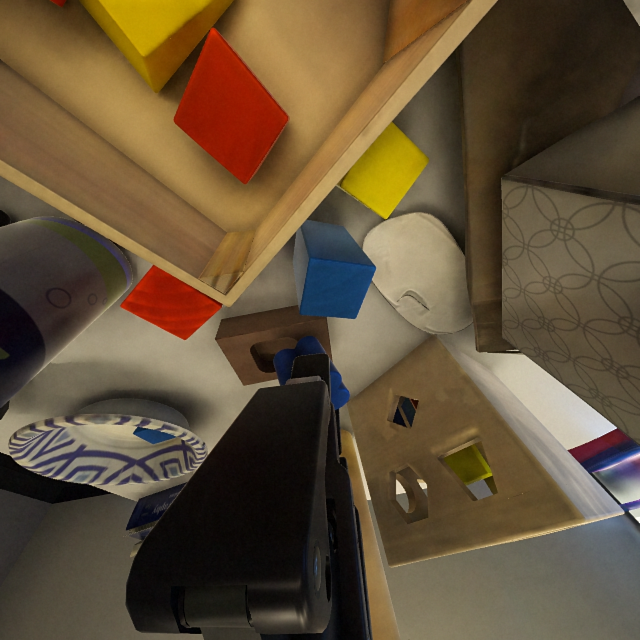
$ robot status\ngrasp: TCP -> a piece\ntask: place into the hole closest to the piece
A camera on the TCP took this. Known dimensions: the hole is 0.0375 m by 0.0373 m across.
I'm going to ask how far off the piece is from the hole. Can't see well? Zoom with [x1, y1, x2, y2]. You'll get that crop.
[220, 270, 370, 420]
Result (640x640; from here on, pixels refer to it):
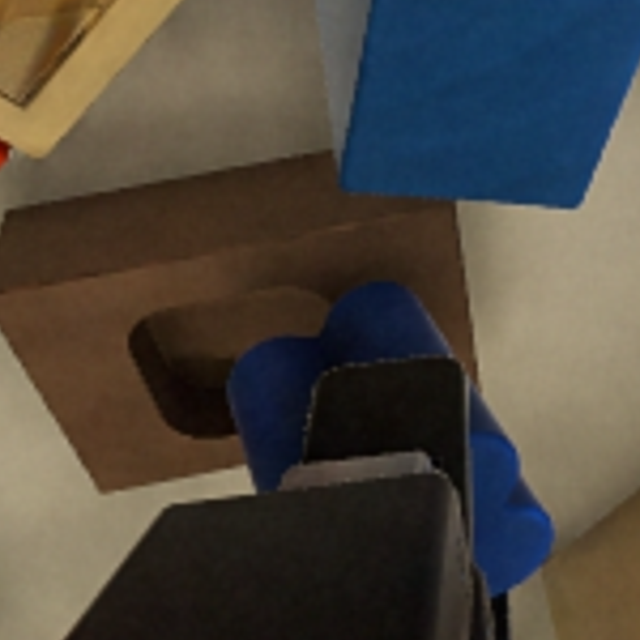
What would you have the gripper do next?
Tilt the piece's back end 13° to the left and 12° away from the viewer, pivoting on its leading end. Twist it 12° clockwise, as seen from its back end. Shift the piece 0.0180 m to the left and 0.0057 m away from the viewer. Then push it straight in.
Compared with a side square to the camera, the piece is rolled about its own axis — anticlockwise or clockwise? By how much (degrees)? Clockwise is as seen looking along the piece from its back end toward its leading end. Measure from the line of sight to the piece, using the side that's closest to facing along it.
Anticlockwise, 3°
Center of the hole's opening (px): [246, 367]
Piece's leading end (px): [347, 386]
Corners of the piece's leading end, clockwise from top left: [205, 371], [398, 260], [468, 399], [299, 501]
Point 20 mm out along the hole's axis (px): [245, 455]
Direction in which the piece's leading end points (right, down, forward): [-0.37, -0.43, 0.82]
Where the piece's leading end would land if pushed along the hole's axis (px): [342, 340]
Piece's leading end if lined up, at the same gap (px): [245, 415]
